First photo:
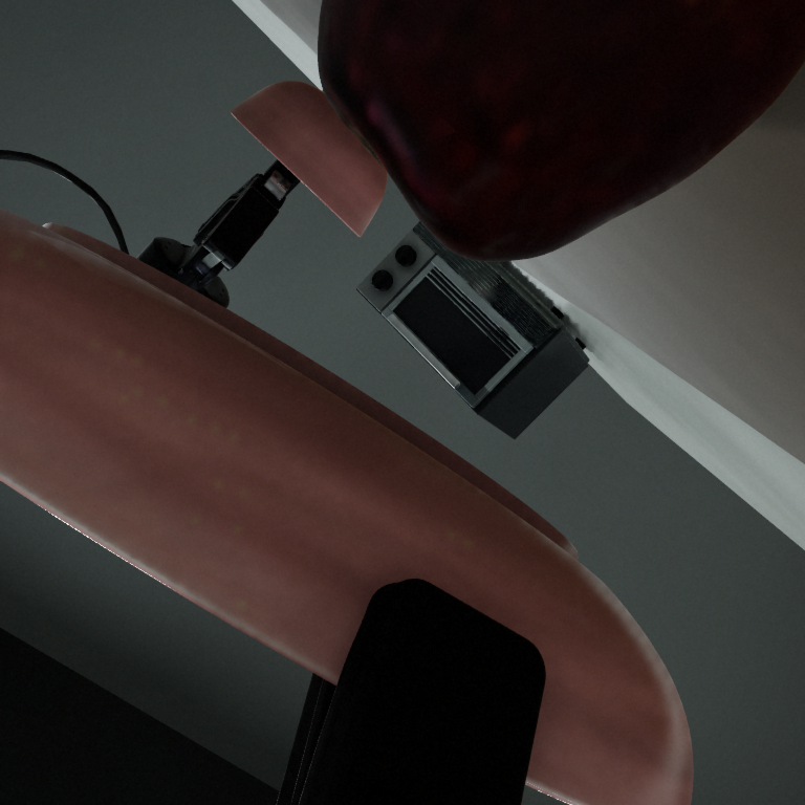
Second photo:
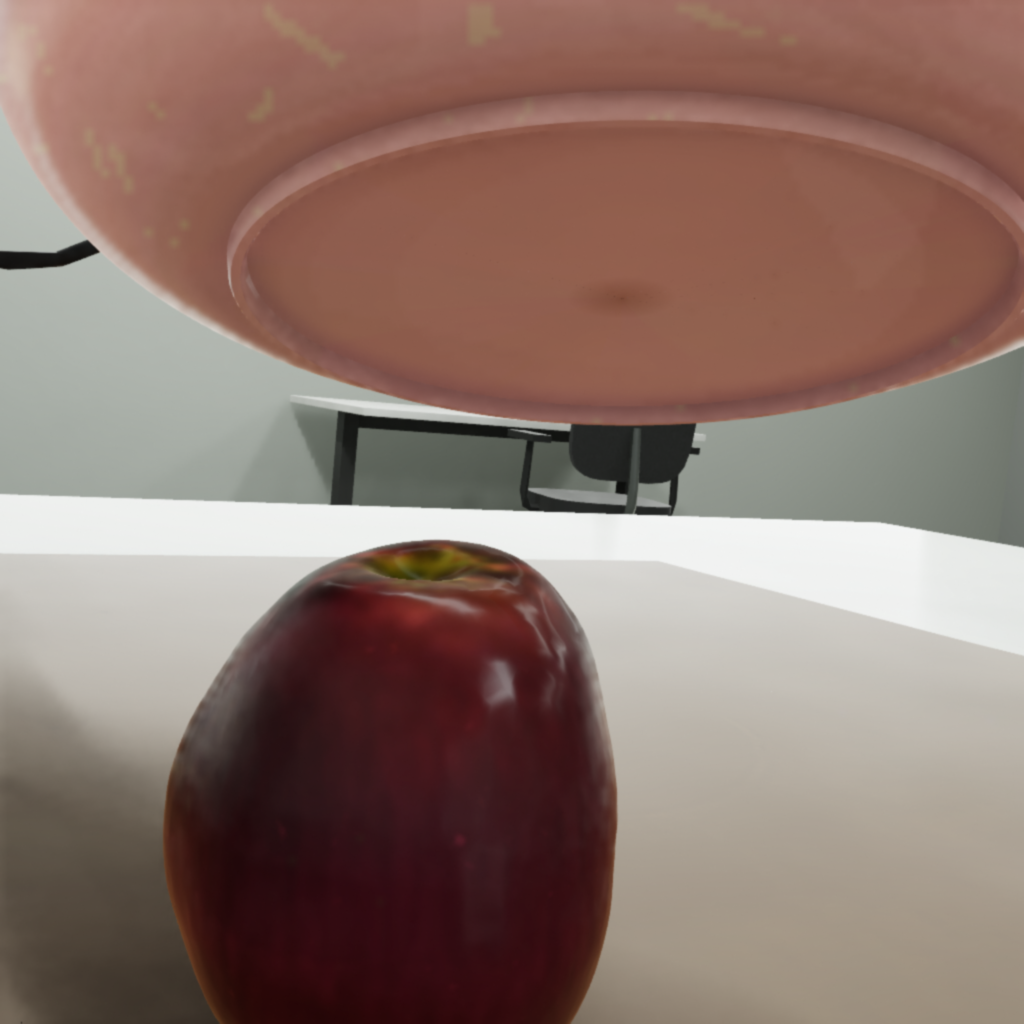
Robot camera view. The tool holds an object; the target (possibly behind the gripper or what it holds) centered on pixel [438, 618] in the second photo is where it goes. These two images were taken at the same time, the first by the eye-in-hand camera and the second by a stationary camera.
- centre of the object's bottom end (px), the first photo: (315, 399)
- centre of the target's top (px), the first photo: (432, 148)
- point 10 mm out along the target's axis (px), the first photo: (394, 190)
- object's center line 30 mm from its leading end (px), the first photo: (235, 525)
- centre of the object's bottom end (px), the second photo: (621, 319)
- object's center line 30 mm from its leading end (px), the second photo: (623, 146)
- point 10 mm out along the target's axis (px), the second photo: (444, 558)
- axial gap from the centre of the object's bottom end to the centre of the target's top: 51 mm
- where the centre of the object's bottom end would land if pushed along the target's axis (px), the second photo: (588, 633)
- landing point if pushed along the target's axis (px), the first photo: (489, 217)
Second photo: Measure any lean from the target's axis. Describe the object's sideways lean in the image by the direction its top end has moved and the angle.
Left, 3.9°
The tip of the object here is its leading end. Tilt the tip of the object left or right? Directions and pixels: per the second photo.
Left
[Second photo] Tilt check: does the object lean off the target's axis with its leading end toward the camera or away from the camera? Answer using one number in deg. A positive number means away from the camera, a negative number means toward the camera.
-18.0
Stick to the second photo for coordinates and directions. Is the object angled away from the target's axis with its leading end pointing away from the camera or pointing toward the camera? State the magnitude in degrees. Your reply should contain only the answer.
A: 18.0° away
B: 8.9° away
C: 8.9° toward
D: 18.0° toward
D
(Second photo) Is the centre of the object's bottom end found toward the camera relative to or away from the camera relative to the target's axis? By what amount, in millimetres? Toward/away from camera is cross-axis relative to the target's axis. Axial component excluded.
away, 1 mm
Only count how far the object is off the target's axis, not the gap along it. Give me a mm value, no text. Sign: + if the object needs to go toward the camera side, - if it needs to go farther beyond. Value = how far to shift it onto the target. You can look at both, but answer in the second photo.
1
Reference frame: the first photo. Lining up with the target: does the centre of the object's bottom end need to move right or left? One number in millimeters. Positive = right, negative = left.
-17
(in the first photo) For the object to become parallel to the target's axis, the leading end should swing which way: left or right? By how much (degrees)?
right, 10.9°
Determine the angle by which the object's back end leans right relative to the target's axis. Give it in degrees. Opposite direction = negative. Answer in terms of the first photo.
10.9
